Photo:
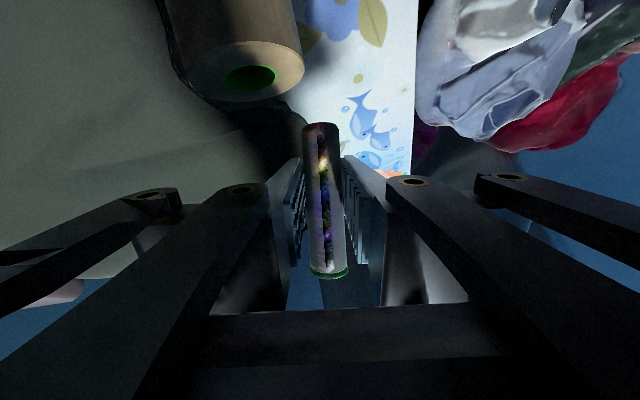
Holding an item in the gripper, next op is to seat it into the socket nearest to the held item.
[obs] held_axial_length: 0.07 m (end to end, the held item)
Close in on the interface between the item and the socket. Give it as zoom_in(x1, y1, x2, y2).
zoom_in(190, 0, 450, 260)
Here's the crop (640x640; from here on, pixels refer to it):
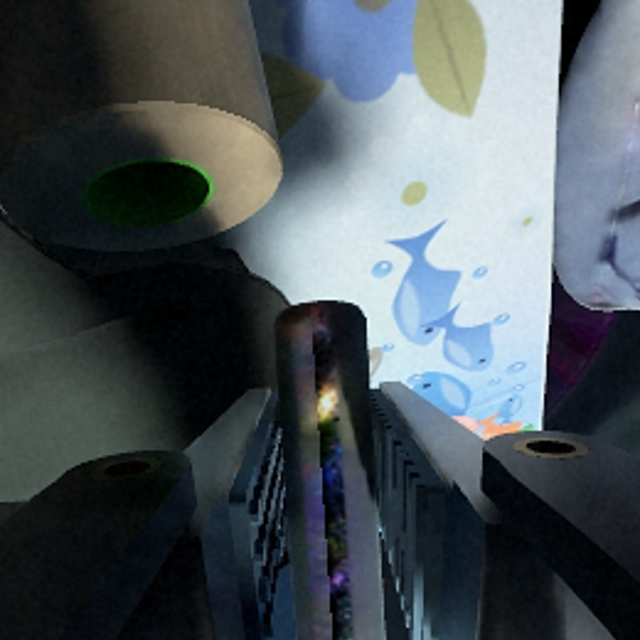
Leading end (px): (319, 314)
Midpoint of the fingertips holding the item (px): (327, 442)
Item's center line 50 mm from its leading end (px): (332, 571)
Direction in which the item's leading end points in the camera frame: [-0.05, -1.00, -0.07]
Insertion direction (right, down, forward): [-0.22, -0.97, -0.13]
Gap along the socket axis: 20.4 mm
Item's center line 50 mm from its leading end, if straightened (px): (372, 562)
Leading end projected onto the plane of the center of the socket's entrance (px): (294, 202)
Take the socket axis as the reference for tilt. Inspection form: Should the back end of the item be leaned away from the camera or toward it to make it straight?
The back end should be leaned 3° away from the camera.
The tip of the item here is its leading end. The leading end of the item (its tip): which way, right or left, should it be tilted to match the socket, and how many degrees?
Left, 10°
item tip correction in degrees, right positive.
-10
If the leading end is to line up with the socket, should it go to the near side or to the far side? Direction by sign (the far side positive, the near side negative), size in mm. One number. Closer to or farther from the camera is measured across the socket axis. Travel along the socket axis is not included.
-12.7
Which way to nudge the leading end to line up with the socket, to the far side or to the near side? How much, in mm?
Near side, 12.7 mm
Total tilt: 10°
